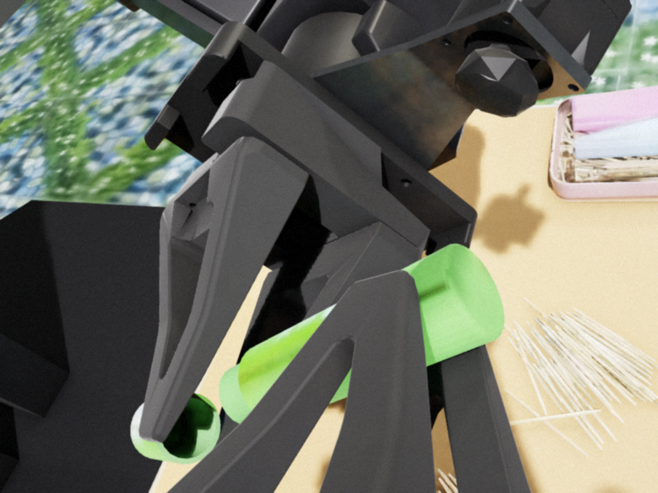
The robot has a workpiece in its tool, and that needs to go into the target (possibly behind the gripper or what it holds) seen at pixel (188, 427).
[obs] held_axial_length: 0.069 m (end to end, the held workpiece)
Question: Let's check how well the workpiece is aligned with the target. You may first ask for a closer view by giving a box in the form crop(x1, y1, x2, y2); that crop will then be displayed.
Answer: crop(130, 313, 310, 493)
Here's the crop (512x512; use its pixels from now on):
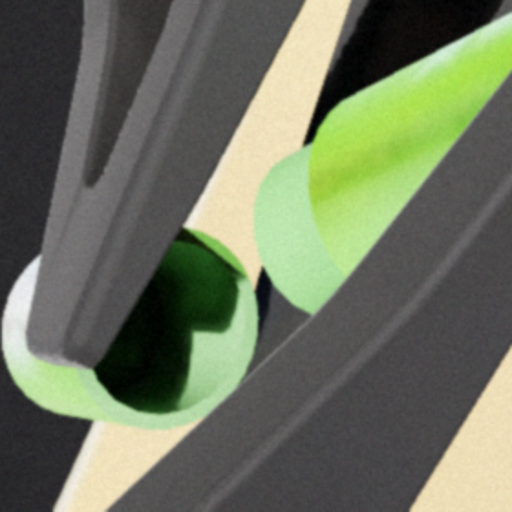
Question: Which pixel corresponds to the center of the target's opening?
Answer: [167, 326]
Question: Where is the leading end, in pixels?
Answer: [322, 233]
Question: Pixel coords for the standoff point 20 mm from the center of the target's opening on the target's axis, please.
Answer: [249, 328]
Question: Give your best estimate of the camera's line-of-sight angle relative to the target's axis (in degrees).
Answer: 21°
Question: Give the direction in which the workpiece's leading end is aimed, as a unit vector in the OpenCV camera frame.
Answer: [-0.71, 0.43, 0.56]
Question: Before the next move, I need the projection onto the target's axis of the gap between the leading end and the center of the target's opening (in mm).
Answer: 26 mm
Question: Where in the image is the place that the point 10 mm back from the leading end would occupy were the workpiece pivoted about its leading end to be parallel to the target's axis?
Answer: [374, 228]
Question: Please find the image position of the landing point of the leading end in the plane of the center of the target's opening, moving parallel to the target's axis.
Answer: [210, 242]
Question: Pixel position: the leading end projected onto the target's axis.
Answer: [275, 328]
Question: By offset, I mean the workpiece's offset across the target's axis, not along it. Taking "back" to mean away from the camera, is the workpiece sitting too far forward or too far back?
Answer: too far back
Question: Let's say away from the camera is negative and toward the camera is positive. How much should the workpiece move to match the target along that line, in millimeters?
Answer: +4 mm
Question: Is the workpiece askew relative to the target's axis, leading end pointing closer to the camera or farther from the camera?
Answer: Closer
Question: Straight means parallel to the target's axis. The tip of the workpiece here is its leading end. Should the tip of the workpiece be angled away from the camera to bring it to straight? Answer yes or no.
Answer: yes
